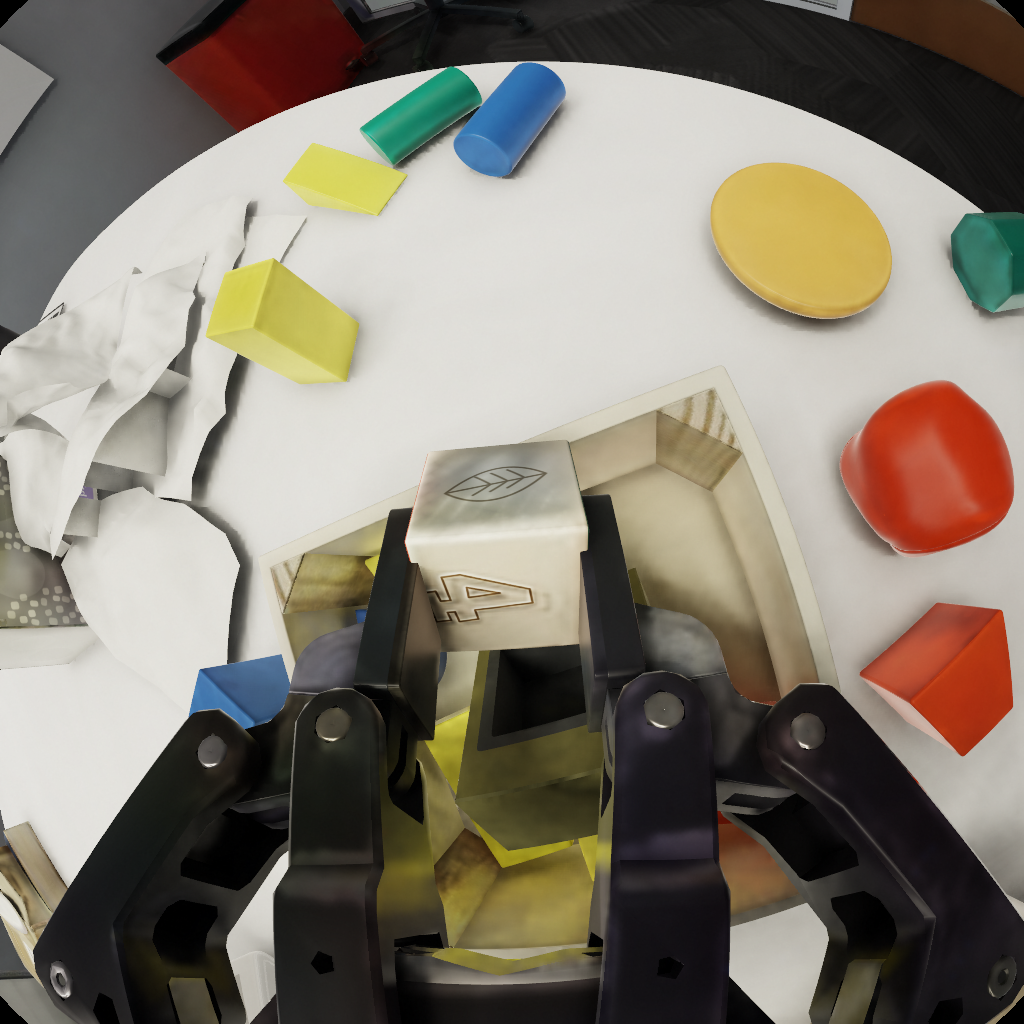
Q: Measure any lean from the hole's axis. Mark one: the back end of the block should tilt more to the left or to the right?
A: left
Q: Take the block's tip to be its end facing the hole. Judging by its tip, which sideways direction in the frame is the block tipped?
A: Left
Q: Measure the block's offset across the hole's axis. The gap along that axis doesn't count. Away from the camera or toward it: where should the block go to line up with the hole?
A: Away from it
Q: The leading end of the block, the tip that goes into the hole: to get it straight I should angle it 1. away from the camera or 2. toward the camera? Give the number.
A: 2
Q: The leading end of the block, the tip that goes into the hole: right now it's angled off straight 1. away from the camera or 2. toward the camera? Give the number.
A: 1
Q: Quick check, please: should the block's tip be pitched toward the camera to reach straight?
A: Yes
